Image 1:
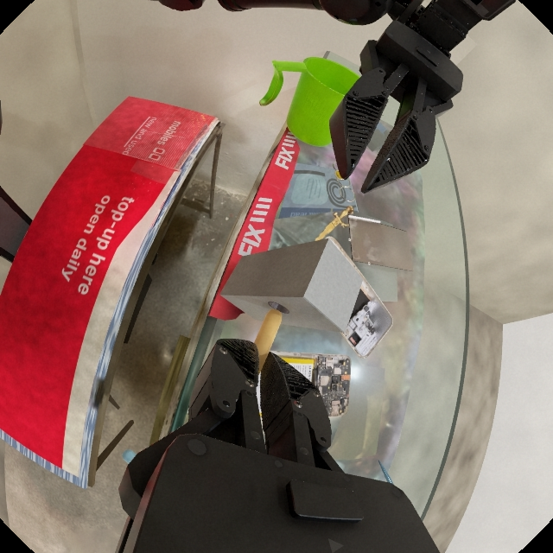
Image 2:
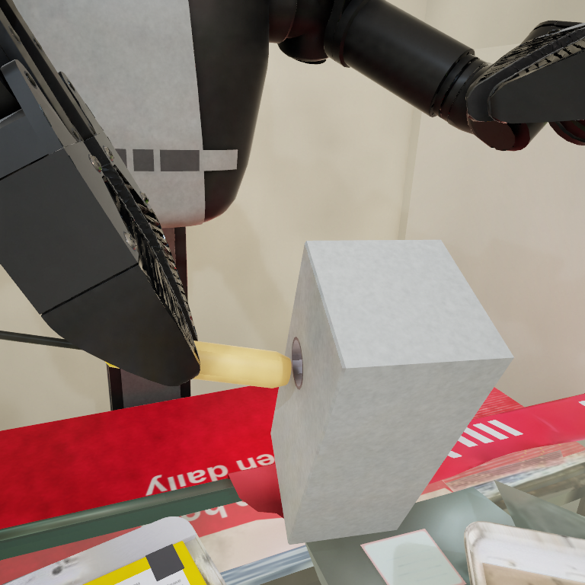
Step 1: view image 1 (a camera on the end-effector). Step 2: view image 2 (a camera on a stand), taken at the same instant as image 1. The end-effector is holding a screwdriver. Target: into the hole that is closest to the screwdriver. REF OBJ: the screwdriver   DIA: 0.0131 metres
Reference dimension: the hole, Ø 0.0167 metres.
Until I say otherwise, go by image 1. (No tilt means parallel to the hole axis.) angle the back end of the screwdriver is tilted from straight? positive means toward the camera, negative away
+12°
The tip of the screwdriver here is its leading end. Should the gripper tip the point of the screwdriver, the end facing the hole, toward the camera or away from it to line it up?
Toward the camera
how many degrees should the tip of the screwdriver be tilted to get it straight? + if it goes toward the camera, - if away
+12°
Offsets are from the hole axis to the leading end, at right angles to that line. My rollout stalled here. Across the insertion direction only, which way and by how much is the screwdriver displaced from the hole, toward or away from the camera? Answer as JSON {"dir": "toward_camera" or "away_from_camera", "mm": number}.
{"dir": "away_from_camera", "mm": 3.0}
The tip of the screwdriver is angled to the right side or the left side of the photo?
It is angled to the left side.
